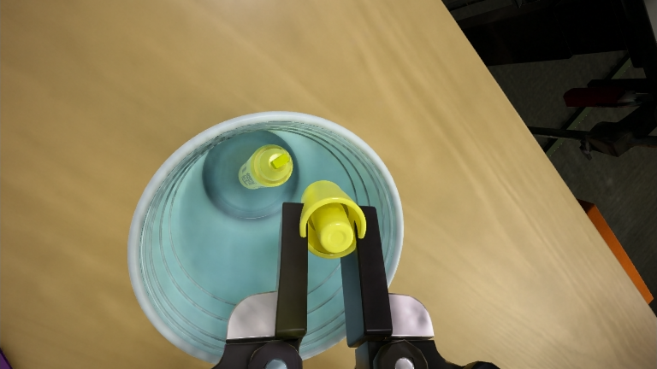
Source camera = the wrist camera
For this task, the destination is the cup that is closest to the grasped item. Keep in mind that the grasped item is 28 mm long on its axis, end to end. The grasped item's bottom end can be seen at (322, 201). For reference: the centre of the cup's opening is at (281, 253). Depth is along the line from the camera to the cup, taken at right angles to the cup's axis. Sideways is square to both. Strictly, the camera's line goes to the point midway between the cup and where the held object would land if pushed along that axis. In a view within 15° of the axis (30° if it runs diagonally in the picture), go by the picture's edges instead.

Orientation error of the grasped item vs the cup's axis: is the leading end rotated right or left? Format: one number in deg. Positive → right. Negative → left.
9

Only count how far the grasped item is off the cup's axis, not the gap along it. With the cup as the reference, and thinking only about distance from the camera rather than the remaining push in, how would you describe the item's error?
Closer to the camera than the target

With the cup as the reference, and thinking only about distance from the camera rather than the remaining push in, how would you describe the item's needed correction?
Further from the camera
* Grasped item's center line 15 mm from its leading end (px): (329, 218)
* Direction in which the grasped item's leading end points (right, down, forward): [-0.15, -0.30, 0.94]
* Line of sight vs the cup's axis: 28°
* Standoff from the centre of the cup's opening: 2 mm
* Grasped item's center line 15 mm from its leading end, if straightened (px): (336, 216)
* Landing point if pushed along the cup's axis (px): (320, 199)
